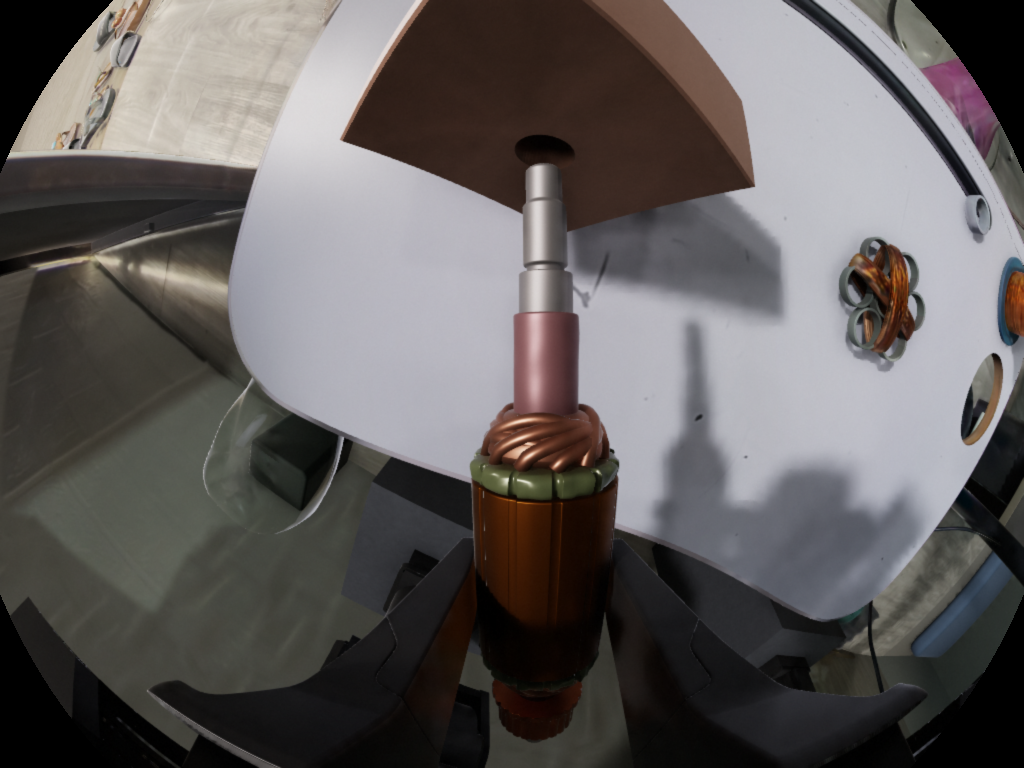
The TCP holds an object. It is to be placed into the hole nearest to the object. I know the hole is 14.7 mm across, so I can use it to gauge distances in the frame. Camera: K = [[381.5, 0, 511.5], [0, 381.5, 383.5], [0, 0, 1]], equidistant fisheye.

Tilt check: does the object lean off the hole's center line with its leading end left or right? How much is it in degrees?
left, 9.2°
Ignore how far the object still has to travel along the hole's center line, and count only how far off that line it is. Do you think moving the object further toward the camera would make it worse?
Yes
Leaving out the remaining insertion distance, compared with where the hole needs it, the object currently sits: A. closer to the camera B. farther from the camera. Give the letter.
A
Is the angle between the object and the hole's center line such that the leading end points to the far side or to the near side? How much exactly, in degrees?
near side, 6.9°
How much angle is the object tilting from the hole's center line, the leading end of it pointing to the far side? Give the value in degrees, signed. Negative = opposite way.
-6.9
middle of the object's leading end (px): [543, 169]
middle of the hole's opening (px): [544, 153]
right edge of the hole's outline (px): [574, 158]
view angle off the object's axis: 63.3°
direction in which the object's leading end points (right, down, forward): [0.00, -1.00, -0.10]
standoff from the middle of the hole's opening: 8.1 mm
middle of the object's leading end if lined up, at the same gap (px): [540, 179]
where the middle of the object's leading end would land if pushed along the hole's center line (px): [547, 142]
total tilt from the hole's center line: 11.5°
